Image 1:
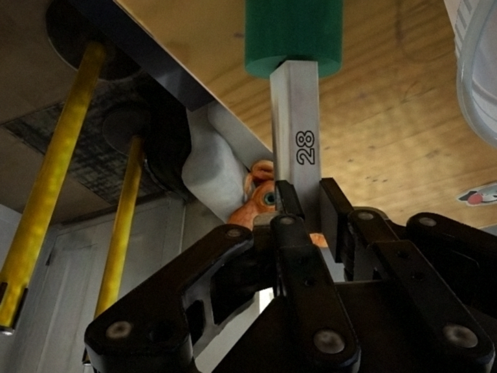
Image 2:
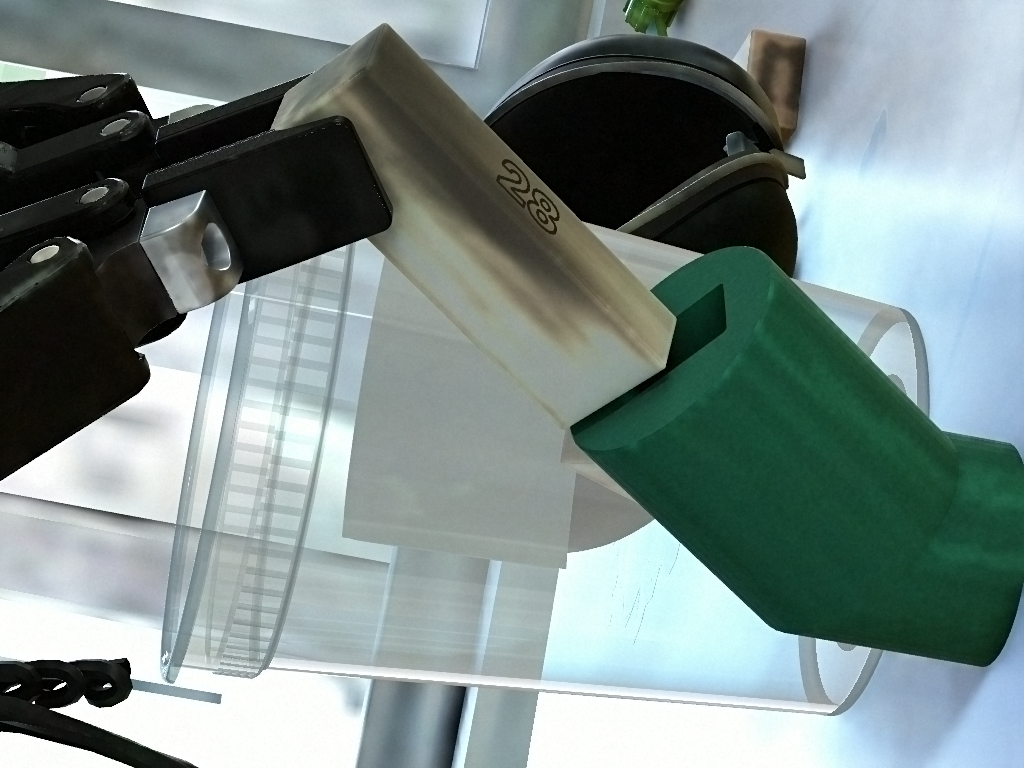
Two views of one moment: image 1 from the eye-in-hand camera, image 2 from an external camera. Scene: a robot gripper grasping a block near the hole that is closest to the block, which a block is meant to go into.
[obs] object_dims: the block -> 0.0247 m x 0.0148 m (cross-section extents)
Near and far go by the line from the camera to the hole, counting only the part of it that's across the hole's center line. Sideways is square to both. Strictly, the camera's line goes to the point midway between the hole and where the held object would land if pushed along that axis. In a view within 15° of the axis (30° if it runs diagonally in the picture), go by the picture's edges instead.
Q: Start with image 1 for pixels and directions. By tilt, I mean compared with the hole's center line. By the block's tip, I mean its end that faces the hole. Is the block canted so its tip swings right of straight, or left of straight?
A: Left

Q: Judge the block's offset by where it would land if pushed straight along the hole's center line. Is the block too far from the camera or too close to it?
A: Too close to the camera, by 10 mm.

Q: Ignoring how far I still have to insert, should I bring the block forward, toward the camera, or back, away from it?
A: I should bring it back.

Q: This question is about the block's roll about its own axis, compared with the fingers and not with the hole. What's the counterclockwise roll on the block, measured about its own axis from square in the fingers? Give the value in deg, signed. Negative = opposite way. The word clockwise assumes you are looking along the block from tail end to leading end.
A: -12

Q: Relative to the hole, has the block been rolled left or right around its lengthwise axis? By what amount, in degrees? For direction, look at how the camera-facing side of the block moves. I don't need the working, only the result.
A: 11 deg right

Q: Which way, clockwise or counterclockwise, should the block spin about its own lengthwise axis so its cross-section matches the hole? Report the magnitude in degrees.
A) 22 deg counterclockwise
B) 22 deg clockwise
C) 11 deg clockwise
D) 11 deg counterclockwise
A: D

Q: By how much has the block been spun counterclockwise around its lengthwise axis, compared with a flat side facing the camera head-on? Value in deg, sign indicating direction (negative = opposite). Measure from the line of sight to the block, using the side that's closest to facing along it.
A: -21

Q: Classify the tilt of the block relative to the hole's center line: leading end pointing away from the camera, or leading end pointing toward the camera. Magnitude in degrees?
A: 0 deg
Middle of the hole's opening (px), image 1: [292, 69]
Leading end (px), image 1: [292, 67]
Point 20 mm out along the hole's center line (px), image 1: [291, 111]
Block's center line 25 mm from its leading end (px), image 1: [294, 122]
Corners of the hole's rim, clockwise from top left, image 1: [279, 61], [314, 62], [303, 76], [273, 75]
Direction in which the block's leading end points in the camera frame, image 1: [-0.04, -1.00, -0.04]
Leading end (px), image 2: [620, 375]
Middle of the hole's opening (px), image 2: [668, 347]
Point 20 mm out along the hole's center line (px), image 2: [592, 273]
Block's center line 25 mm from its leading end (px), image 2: [525, 280]
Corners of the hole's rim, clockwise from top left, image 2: [612, 363], [723, 281], [727, 329], [613, 412]
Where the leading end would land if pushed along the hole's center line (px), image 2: [627, 382]
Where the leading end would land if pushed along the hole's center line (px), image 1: [292, 63]
